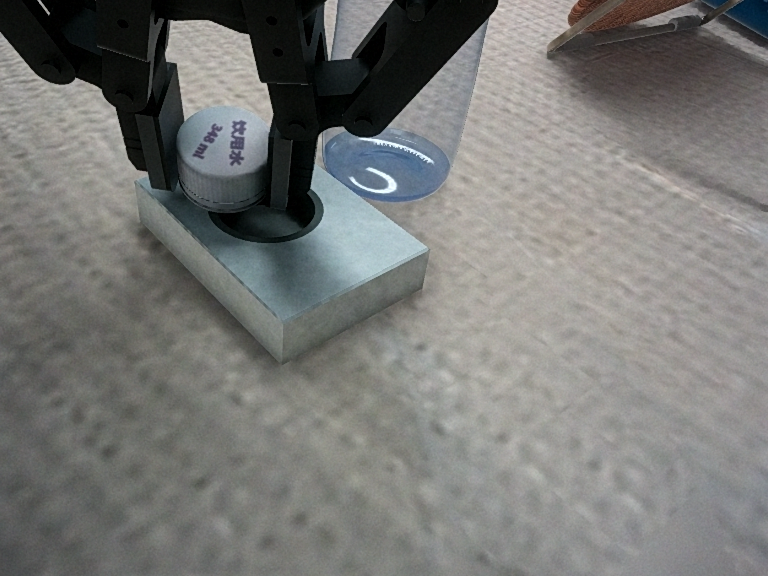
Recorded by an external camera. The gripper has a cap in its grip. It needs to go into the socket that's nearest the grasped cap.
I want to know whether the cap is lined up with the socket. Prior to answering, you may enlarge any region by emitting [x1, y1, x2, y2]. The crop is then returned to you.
[10, 90, 340, 420]
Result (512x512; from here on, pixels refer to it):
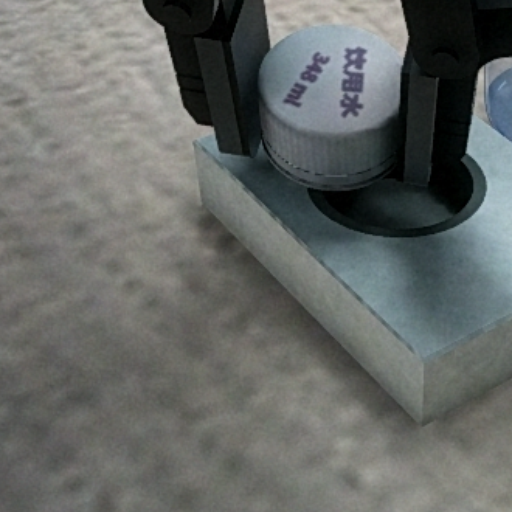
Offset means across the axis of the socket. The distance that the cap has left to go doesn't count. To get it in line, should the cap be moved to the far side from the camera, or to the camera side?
To the camera side, 7.2 mm.
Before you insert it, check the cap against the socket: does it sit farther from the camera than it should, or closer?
Farther
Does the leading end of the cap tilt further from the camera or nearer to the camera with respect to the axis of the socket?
Further
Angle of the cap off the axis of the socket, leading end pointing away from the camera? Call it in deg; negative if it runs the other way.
+19
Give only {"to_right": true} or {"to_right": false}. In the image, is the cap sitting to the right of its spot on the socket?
{"to_right": false}
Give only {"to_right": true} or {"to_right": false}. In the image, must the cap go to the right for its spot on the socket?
{"to_right": true}
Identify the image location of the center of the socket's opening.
(397, 181)
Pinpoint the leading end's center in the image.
(335, 132)
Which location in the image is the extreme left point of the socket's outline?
(319, 181)
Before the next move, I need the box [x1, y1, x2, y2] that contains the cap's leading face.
[261, 76, 409, 191]
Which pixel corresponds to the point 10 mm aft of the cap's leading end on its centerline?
(334, 102)
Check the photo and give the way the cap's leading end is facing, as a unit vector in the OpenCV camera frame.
[-0.15, 0.48, 0.86]
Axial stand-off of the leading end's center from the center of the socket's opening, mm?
7.8 mm
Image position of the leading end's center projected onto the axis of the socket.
(398, 152)
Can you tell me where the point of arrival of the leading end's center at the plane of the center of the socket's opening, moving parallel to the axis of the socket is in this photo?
(336, 162)
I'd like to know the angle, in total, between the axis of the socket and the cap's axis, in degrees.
19
